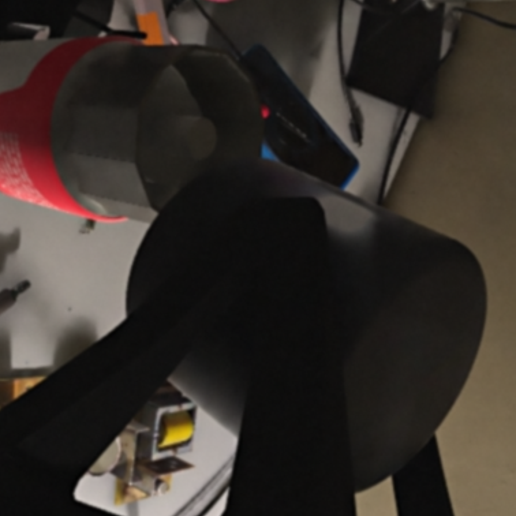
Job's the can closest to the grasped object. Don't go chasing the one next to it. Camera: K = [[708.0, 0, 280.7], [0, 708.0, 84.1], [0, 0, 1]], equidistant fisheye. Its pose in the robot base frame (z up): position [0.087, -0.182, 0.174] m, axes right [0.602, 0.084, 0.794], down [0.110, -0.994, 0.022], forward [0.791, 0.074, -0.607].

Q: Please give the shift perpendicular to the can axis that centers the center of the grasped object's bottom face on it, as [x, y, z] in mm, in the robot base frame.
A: [12.1, 29.0, 0.0]
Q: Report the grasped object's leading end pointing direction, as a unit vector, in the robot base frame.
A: [0.14, 0.21, -0.97]
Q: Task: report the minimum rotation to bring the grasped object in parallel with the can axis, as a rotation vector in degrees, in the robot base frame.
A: [-12, 8, 0]
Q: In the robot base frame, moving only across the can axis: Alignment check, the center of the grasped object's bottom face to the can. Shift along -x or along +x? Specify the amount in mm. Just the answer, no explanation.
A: 12.1 mm +x
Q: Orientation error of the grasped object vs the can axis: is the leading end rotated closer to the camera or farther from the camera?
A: Farther
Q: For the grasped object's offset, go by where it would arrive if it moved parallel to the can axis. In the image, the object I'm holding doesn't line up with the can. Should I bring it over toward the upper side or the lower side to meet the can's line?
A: upper
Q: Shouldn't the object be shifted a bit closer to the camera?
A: No
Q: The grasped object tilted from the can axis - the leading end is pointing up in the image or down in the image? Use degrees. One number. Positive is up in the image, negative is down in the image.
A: 13
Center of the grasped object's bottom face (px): x=231, y=273
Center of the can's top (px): x=206, y=138
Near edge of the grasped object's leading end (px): x=132, y=261
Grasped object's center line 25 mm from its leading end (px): x=310, y=323
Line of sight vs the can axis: 47°
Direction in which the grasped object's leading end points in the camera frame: [-0.67, -0.21, 0.72]
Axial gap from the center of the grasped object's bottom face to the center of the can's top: 22.2 mm
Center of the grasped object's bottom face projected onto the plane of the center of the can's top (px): x=161, y=255
